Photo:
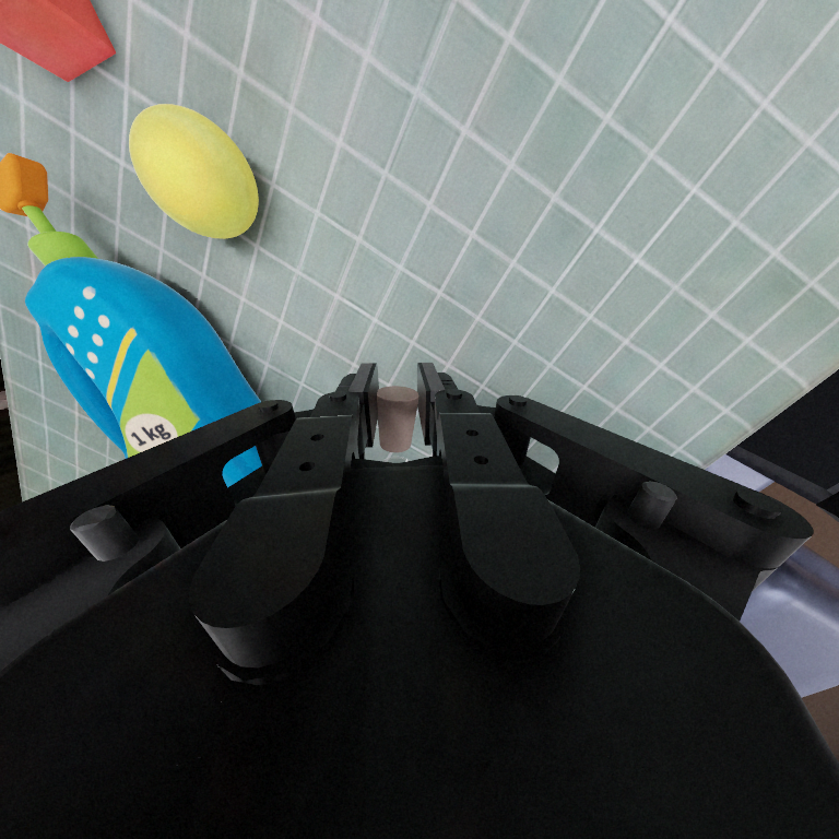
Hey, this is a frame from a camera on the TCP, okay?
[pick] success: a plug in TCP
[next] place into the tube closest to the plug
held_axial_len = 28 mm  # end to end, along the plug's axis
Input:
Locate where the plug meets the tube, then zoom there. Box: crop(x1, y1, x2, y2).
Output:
crop(310, 360, 450, 500)
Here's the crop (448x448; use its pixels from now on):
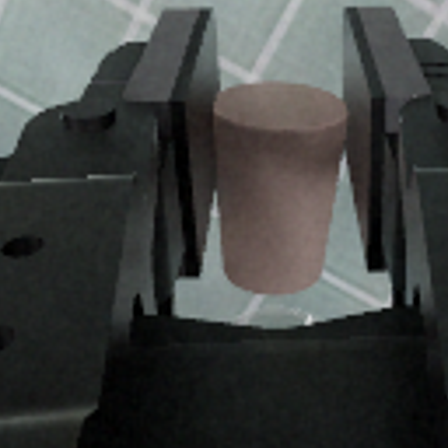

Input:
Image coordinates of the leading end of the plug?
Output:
(272, 269)

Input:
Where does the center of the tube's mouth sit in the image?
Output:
(284, 337)

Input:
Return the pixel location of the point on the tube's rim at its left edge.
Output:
(234, 331)

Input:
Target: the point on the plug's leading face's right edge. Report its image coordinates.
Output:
(323, 273)

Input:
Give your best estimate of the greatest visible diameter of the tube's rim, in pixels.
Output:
99

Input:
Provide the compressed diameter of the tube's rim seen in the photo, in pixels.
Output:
58

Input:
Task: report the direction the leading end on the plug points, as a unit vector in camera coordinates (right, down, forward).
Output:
[-0.08, 0.90, 0.44]

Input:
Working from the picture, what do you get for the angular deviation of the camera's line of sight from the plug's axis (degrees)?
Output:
58

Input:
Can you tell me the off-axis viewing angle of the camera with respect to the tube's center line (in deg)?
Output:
55

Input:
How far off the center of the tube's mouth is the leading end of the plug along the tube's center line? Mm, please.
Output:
16.1 mm

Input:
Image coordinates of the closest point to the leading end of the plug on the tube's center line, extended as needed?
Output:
(296, 255)

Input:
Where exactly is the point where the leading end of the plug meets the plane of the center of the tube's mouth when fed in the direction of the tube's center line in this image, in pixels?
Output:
(261, 354)

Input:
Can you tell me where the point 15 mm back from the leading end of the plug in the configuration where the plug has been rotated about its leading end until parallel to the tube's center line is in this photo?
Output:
(284, 183)

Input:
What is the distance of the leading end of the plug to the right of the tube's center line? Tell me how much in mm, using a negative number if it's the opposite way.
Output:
-3.4

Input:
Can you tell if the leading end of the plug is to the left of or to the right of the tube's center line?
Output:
left

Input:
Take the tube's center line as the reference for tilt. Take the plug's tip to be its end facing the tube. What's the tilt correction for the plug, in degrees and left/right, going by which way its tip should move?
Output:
5° left

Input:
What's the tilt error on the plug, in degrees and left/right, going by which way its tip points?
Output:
5° right

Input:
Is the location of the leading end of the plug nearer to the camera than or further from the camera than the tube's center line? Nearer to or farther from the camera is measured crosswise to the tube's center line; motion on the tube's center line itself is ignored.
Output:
nearer

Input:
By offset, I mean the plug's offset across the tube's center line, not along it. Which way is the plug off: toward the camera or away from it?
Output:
Toward the camera, 5.4 mm.
